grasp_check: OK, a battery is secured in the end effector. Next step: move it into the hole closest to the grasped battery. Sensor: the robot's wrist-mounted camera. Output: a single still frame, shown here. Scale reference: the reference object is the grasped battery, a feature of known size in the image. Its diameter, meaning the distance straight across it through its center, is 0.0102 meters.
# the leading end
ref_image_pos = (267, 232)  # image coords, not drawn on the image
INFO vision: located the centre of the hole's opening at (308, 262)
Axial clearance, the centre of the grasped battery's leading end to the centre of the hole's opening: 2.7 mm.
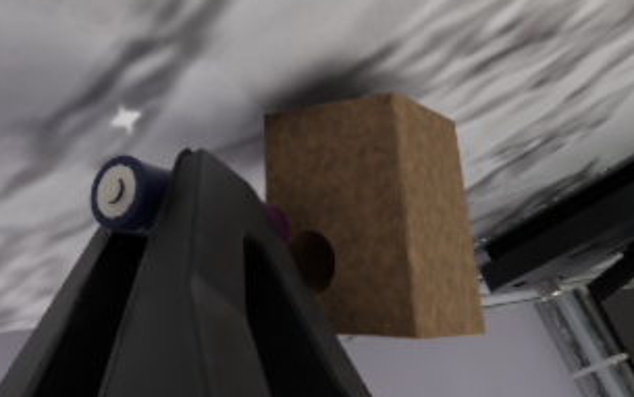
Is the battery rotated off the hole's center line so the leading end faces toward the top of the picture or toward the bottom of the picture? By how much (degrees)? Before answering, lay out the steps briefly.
Leading end at (267, 232)
30 mm back along its center line: (171, 206)
If it were straight, that would be at (156, 218)
The difference has a component of 13.3 px toward the top of the picture
At about 6.9 px/mm, that's 13.3 / 6.9 = 1.9 mm
Its back end leans asin(1.9 / 30) = 4° that way, so its leading end points toward the bottom of the picture
Answer: 4° down
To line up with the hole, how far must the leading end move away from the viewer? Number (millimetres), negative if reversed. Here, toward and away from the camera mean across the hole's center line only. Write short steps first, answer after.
Leading end at (267, 232), hole at (308, 262)
Gap along the axis ≈ 2.7 mm
Pushed straight in, it lands at (275, 233)
Its miss has a component of 34.6 px away from the viewer
Scale that way ≈ 4.52 px/mm
Offset = 34.6 / 4.52 = 7.7 mm
Answer: -7.7
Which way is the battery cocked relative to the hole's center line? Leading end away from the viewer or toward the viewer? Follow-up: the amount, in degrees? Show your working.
If it were straight, the battery would be seen about 36° from end-on
It's seen about 31° from end-on
Its back end leans 36 - 31 = 5° toward the viewer, so its leading end points away from the viewer
Answer: 5° away
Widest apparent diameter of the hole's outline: 66 px
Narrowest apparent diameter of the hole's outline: 51 px
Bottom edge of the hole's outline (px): (307, 295)
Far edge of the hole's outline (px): (284, 259)
